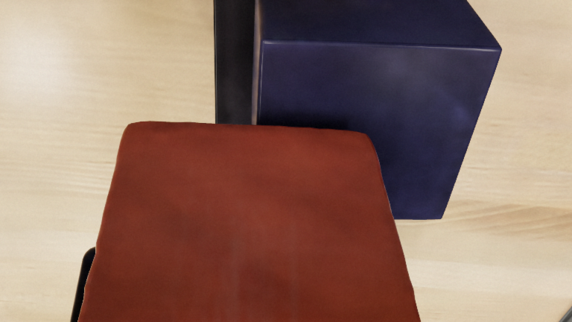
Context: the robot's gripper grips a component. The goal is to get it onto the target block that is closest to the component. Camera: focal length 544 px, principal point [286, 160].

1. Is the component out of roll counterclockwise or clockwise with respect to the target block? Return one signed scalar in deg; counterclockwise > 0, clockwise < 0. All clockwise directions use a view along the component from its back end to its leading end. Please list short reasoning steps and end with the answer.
Across its leading end, its midline runs from [135, 203] to [348, 208]
Matched to the target block, that would run from [136, 204] to [349, 207]
So it's rolled about 1° clockwise
Final answer: -1
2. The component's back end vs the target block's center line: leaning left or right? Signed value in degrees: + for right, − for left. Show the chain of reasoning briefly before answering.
Leading end at [244, 206]
20 mm back along its center line: [245, 278]
If it were straight, that would be at [244, 274]
The difference has a component of 0.5 px left
At about 4.81 px/mm, that's 0.5 / 4.81 = 0.1 mm
Its back end leans asin(0.1 / 20) = 0° that way
Final answer: 0
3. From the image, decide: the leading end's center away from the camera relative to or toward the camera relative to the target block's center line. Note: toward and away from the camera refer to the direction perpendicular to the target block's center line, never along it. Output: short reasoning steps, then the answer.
Leading end at [244, 206], target block at [365, 143]
Gap along the axis ≈ 3.8 mm
Pushed straight on, it lands at [244, 194]
Its miss has a component of 36.0 px away from the camera
Scale that way ≈ 3.25 px/mm
Offset = 36.0 / 3.25 = 11.1 mm
Final answer: Away
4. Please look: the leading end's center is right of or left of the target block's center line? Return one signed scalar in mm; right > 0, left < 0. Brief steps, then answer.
Leading end at [244, 206], target block at [365, 143]
Gap along the axis ≈ 3.8 mm
Pushed straight on, it lands at [244, 194]
Its miss has a component of 125.8 px left
Scale that way ≈ 4.3 px/mm
Offset = 125.8 / 4.3 = 29.3 mm
Final answer: -29.3
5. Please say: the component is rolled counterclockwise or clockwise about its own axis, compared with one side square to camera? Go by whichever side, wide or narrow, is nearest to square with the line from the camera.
Clockwise
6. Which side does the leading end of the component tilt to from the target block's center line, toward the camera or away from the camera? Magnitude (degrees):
4° toward
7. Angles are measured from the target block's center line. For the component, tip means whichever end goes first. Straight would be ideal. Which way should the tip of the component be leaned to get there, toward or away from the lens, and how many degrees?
Away from the lens, 4°
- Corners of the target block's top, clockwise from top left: [261, 39], [506, 50], [442, 221], [252, 219]
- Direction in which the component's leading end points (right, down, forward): [-0.06, -0.69, 0.72]
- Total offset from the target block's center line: 31.3 mm
